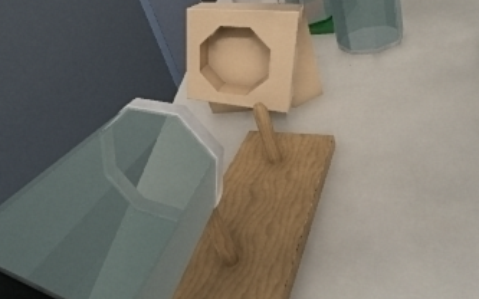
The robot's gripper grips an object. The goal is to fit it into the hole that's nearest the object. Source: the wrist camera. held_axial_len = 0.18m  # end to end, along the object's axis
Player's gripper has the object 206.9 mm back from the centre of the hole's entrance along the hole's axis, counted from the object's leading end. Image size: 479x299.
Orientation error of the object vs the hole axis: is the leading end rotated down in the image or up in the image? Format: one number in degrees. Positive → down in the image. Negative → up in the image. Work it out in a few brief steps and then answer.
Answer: Leading end at (162, 157)
50 mm back along its center line: (122, 207)
If it were straight, that would be at (122, 206)
The difference has a component of 1.1 px down in the image
At about 1.54 px/mm, that's 1.1 / 1.54 = 0.7 mm
Its back end leans asin(0.7 / 50) = 1° that way, so its leading end points up in the image
So: -1
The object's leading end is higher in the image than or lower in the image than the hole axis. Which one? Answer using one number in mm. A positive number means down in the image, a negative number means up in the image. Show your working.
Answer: Leading end at (162, 157), hole at (232, 61)
Gap along the axis ≈ 206.9 mm
Pushed straight in, it lands at (238, 66)
Its miss has a component of 3.9 px down in the image
Scale that way ≈ 0.84 px/mm
Offset = 3.9 / 0.84 = 4.6 mm
So: 4.6
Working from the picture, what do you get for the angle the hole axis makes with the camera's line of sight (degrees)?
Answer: 21°
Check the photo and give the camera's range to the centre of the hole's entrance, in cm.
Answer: 40.4 cm
